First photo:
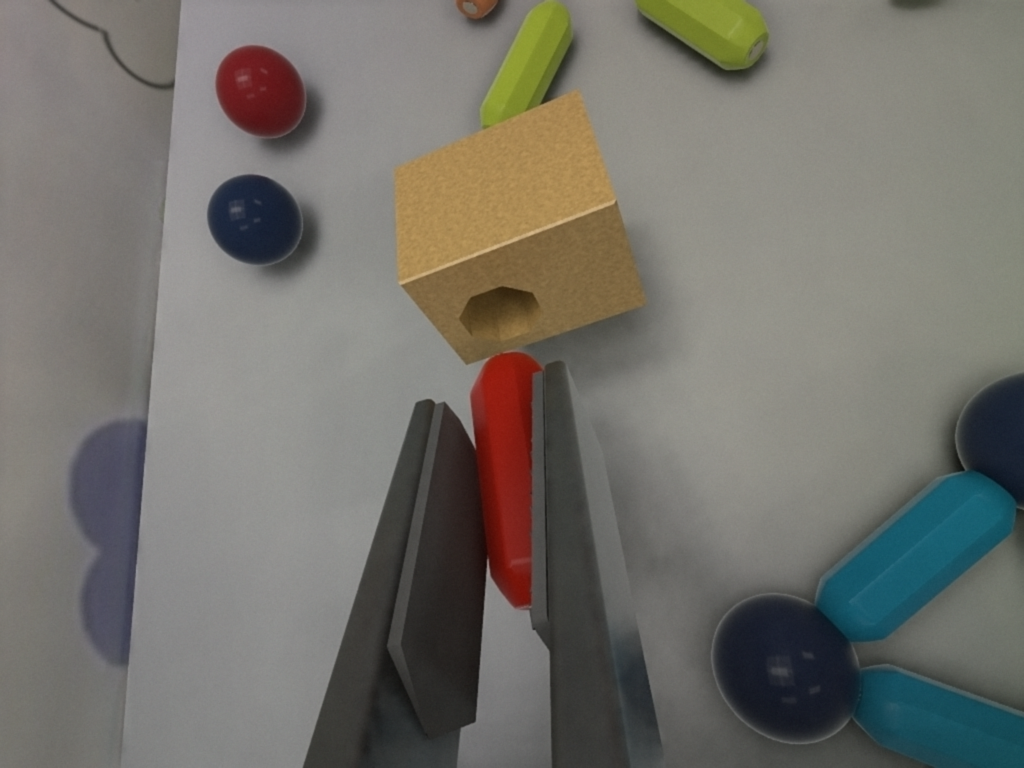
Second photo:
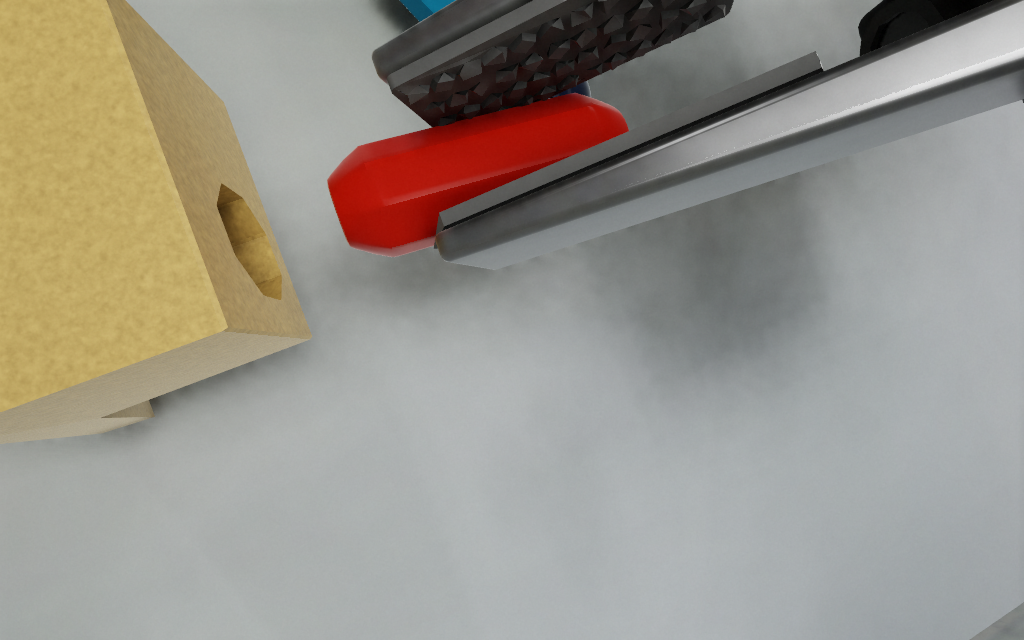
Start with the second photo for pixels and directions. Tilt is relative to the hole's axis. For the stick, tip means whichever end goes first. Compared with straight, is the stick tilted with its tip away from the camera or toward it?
It's tilted with its tip toward the camera.
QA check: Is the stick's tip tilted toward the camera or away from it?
The tip is tilted 5° toward the camera.
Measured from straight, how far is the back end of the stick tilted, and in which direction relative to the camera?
5°, away from the camera
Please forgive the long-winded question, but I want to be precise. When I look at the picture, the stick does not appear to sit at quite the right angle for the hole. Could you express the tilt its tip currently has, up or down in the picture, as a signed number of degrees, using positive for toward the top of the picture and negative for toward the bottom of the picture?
+4°
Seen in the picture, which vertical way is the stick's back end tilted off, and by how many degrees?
Down, 4°
